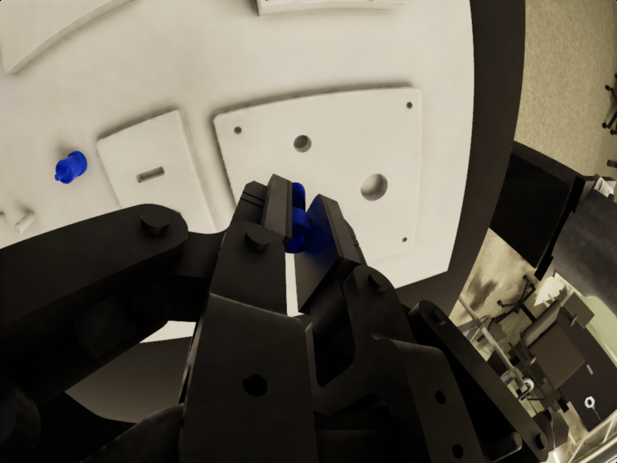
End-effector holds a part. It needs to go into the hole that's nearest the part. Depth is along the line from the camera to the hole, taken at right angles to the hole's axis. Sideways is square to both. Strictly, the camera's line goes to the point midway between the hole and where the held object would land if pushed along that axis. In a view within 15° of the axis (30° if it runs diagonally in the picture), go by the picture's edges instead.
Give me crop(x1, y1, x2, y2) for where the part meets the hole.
crop(220, 120, 350, 250)
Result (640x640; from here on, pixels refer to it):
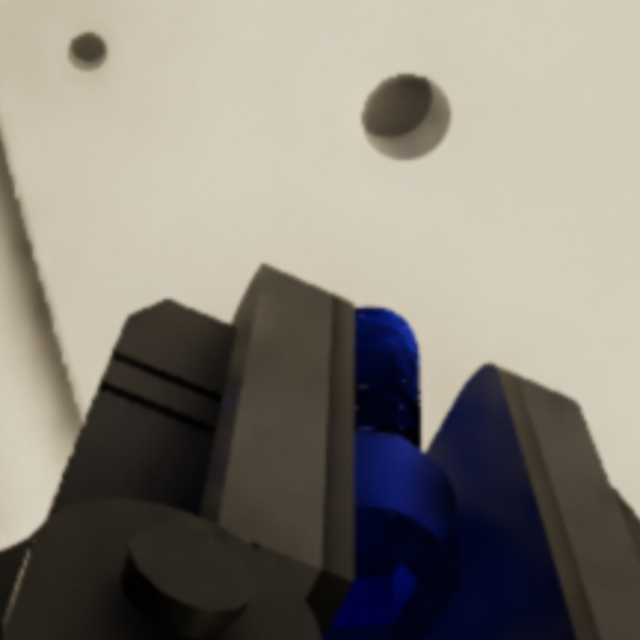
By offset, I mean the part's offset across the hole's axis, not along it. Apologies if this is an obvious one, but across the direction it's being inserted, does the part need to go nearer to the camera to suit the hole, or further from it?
nearer
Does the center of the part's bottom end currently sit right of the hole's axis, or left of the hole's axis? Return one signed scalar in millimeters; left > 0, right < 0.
12.9
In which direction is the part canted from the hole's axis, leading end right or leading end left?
right
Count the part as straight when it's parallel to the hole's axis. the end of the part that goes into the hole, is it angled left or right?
right
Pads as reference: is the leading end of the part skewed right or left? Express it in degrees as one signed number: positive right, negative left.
0
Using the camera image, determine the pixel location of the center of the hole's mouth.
(406, 117)
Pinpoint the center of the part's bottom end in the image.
(368, 351)
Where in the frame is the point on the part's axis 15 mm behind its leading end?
(362, 460)
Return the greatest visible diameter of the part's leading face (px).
103 px
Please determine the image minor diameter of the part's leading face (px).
88 px
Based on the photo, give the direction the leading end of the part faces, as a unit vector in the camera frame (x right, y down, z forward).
[-0.02, -0.63, 0.77]
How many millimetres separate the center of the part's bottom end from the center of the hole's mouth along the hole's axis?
33.7 mm
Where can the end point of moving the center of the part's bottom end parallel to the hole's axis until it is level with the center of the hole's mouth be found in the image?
(316, 218)
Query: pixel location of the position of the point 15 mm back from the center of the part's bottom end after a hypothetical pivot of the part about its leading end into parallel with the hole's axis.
(402, 438)
